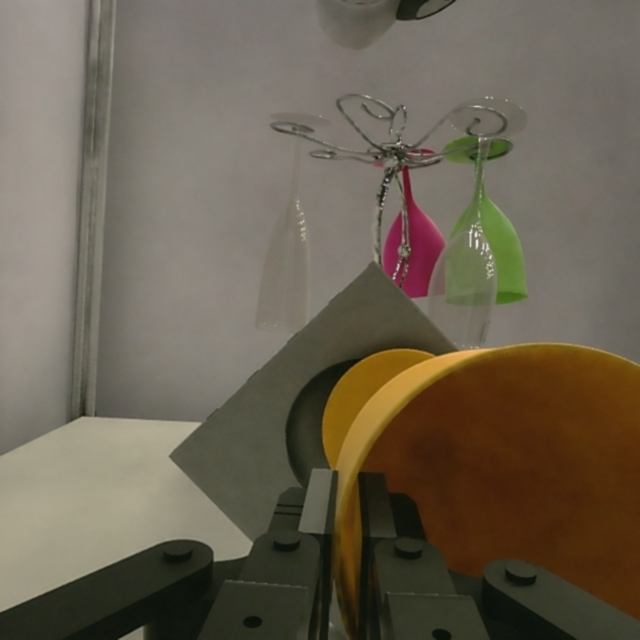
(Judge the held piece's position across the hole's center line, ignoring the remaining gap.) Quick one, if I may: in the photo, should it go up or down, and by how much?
Down, 5.3 mm

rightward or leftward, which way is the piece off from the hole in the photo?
rightward

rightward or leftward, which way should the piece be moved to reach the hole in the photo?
leftward

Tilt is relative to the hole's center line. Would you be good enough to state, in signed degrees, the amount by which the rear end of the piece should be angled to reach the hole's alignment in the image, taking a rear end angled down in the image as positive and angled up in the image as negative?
+3°
